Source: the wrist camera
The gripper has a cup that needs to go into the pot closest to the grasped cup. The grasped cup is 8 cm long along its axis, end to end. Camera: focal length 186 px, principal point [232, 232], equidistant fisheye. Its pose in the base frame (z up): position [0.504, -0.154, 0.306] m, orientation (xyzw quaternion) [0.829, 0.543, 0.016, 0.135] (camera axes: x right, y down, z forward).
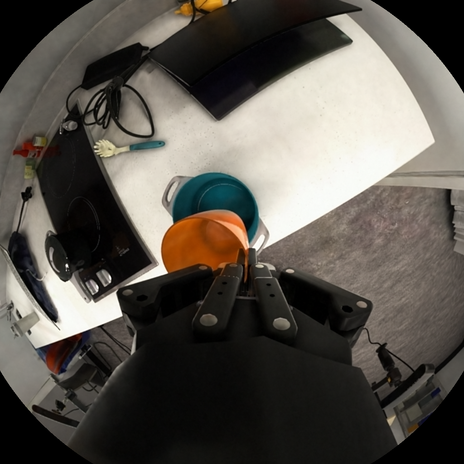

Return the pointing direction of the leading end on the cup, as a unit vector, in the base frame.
[-0.07, 0.13, -0.99]
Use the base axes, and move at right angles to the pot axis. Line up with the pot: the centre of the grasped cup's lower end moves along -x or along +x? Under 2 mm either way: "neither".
-x
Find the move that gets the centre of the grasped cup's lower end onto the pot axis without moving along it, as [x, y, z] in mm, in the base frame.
[-17.8, -9.5, 0.0]
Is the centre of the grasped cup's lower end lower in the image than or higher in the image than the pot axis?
lower
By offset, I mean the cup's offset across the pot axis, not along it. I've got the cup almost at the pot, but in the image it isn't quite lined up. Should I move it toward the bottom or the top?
top
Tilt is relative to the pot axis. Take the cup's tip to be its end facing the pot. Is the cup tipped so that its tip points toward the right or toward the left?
Its tip points toward the right.
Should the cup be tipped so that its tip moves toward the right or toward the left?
Its tip should move toward the left.
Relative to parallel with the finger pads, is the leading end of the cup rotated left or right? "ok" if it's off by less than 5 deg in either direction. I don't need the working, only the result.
right
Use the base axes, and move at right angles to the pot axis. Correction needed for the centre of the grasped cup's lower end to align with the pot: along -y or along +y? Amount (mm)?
-y, 9.5 mm
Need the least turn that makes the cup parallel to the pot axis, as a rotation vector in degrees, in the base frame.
[-8, -4, 0]
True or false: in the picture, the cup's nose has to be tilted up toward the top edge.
False
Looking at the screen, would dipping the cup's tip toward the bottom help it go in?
Yes
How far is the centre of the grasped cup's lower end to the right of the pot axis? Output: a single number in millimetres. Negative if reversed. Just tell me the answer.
16.0
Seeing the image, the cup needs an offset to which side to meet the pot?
The left
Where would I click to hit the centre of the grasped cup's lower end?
[224, 229]
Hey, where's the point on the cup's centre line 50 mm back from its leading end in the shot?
[212, 247]
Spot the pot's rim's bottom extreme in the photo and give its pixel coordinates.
[214, 258]
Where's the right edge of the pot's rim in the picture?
[257, 218]
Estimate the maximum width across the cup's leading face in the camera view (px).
41 px
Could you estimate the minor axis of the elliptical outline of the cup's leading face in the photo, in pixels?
37 px
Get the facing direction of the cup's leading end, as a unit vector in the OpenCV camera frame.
[0.21, -0.35, 0.91]
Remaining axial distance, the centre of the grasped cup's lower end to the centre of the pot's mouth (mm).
Can't tell exactly from this far: roughly 2 to 26 mm. A closer look would settle it.
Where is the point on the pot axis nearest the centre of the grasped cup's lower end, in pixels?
[211, 219]
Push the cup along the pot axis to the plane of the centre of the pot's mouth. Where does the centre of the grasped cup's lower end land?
[226, 227]
